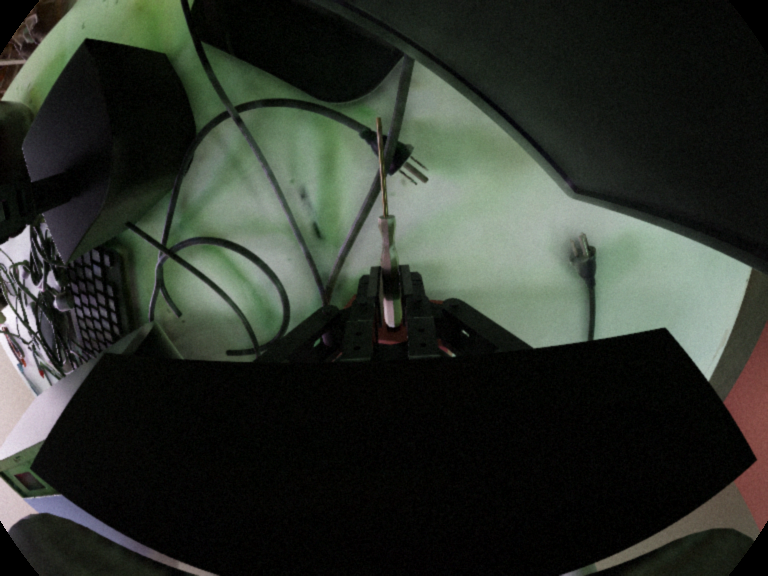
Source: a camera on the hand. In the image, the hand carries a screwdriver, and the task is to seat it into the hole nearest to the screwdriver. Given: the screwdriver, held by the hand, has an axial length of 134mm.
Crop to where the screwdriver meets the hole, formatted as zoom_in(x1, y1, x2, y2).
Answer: zoom_in(350, 270, 450, 370)
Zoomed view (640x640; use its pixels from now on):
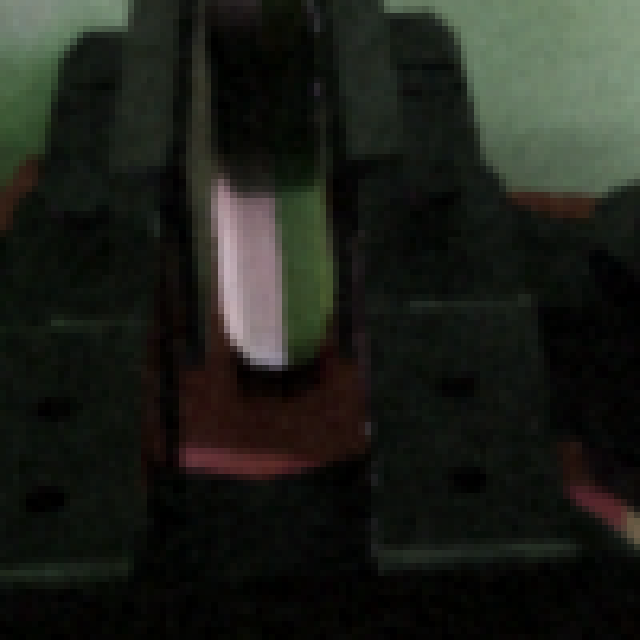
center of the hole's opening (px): [278, 363]
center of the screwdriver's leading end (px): [279, 338]
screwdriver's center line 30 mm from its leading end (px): [261, 96]
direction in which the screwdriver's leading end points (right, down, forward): [0.08, 0.88, 0.48]
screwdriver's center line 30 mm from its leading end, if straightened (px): [259, 92]
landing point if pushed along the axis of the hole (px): [281, 362]

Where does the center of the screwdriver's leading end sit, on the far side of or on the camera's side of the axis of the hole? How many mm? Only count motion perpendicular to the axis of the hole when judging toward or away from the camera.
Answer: 0 mm
